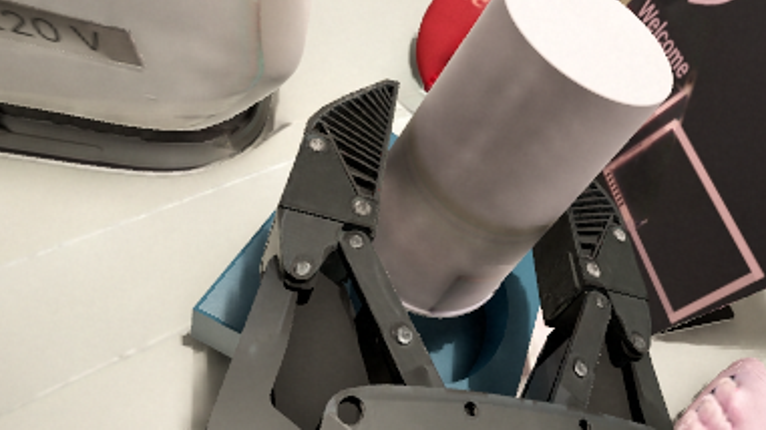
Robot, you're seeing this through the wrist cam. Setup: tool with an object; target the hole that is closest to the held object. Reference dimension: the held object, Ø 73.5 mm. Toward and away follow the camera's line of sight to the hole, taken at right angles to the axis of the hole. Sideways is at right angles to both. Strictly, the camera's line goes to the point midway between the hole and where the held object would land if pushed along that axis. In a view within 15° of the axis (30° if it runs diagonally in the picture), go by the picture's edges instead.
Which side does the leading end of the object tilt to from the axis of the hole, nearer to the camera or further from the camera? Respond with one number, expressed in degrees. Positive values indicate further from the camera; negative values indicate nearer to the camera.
-1

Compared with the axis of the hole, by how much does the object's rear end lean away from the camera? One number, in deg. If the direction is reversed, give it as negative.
1

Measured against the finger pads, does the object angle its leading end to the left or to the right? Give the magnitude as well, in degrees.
0 degrees

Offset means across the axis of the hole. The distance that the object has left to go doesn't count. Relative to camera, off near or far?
Far
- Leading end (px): (431, 234)
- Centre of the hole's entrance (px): (433, 291)
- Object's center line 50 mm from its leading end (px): (480, 170)
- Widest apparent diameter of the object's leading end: 169 px
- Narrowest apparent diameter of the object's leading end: 142 px
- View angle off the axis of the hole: 29 degrees
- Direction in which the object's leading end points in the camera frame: [-0.44, 0.60, 0.67]
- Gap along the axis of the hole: 18.5 mm
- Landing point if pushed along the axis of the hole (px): (417, 251)
